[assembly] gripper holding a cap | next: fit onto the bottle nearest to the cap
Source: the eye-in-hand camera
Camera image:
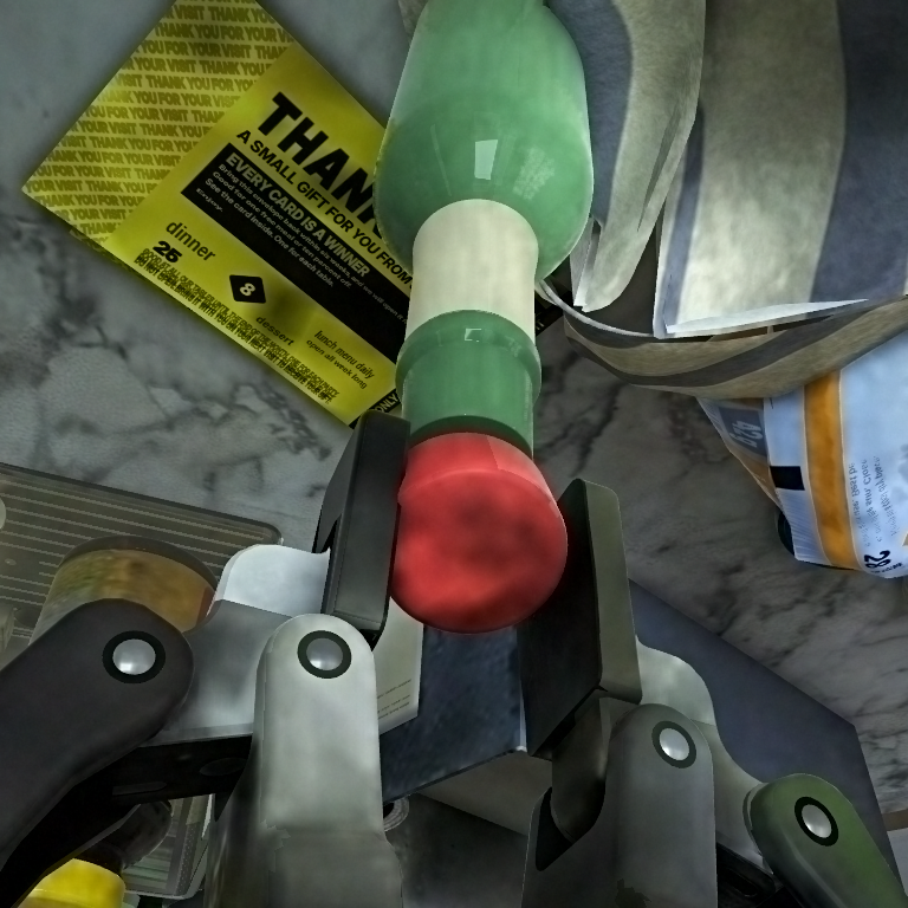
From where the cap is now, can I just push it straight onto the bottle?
No. Swing the cap's rear end 6° left and 25° to the far side, pivoting on its leading end. Then push it straight on.

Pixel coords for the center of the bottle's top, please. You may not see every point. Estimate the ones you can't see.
[465, 464]

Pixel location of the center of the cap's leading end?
[463, 514]

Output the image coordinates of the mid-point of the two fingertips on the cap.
[469, 489]

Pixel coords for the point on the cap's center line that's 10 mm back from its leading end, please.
[470, 545]

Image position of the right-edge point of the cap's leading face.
[551, 511]

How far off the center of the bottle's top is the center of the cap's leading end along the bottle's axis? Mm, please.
10.3 mm

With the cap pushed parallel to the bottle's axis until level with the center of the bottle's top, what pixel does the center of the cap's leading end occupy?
[463, 462]

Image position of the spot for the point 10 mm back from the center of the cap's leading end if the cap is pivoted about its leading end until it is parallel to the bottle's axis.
[462, 569]

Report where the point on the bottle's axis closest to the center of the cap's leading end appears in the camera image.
[465, 515]
